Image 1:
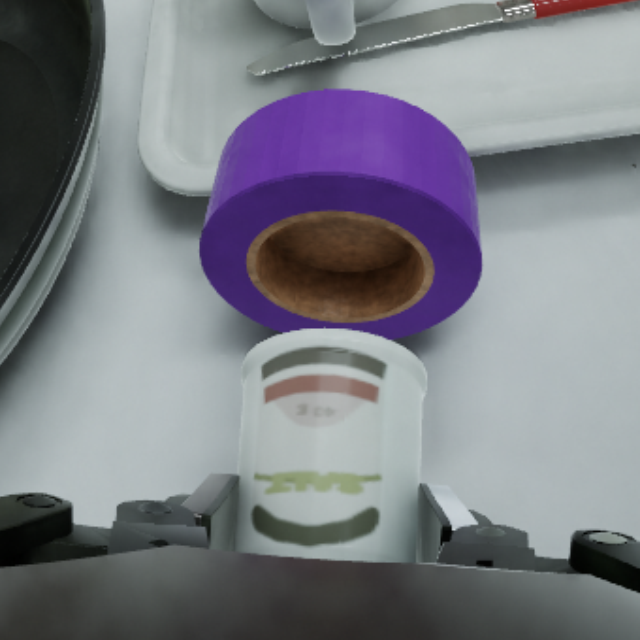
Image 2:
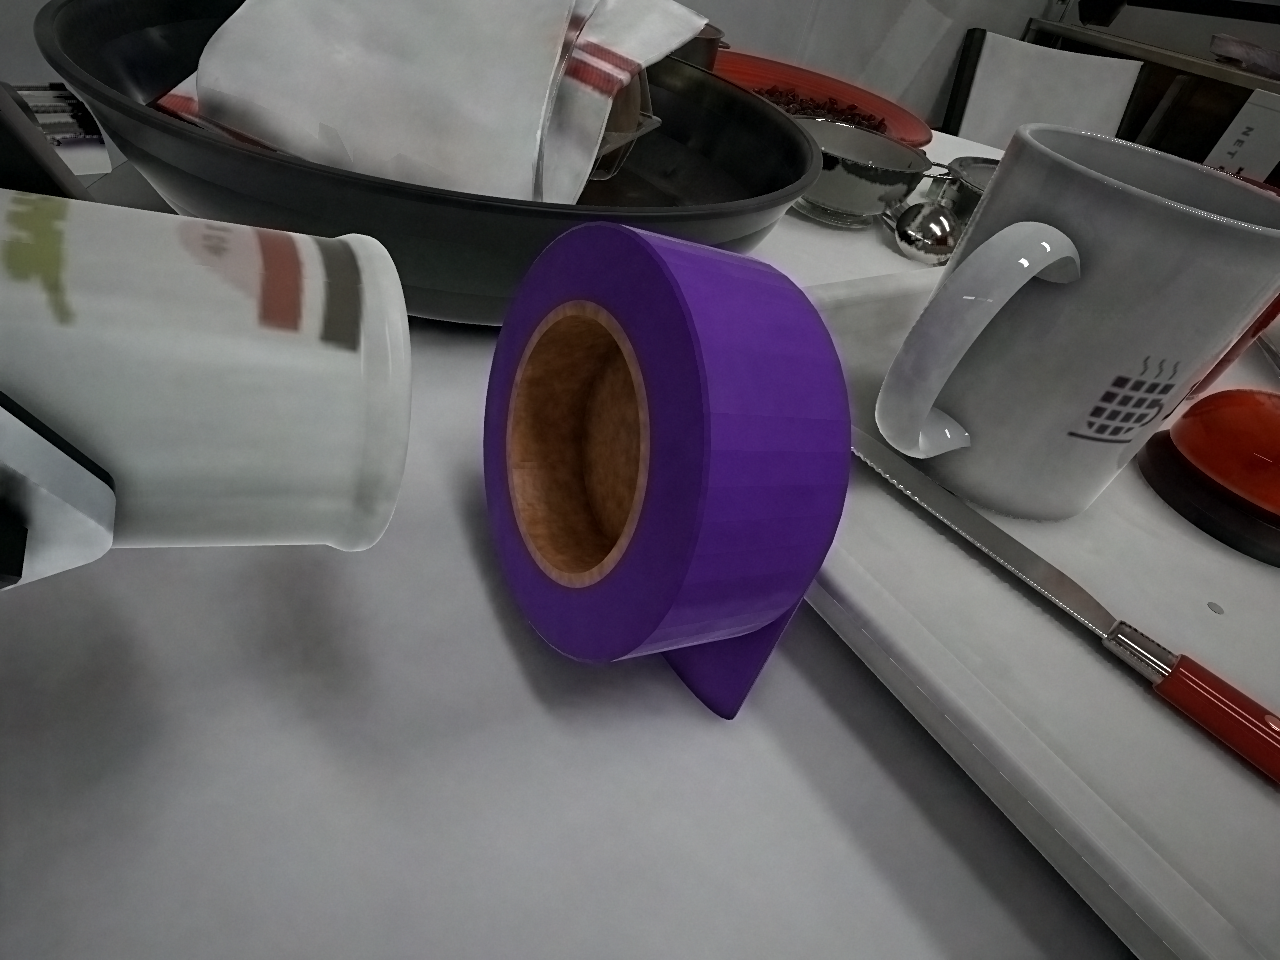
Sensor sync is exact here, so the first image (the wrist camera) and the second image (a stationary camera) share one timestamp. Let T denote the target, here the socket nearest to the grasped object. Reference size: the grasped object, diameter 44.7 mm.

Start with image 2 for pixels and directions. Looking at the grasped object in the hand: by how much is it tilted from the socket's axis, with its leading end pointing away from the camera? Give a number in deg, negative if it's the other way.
+1
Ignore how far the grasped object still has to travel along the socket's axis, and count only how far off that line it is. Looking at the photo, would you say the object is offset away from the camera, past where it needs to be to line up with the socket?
No
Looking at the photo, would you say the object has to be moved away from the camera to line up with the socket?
Yes
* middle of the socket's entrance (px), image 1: (339, 272)
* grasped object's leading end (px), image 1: (334, 375)
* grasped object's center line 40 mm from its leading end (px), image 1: (325, 535)
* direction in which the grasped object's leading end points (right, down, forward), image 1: [0.01, -0.73, 0.68]
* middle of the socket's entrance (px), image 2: (565, 445)
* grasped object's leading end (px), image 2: (364, 396)
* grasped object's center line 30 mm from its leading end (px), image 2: (102, 380)
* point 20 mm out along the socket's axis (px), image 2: (463, 443)
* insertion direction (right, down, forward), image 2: [0.81, -0.01, 0.58]
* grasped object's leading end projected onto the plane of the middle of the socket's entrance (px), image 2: (587, 409)
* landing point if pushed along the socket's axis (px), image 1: (342, 251)
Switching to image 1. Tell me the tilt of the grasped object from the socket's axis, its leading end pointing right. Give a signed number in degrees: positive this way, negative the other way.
0
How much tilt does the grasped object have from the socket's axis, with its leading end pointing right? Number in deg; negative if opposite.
0
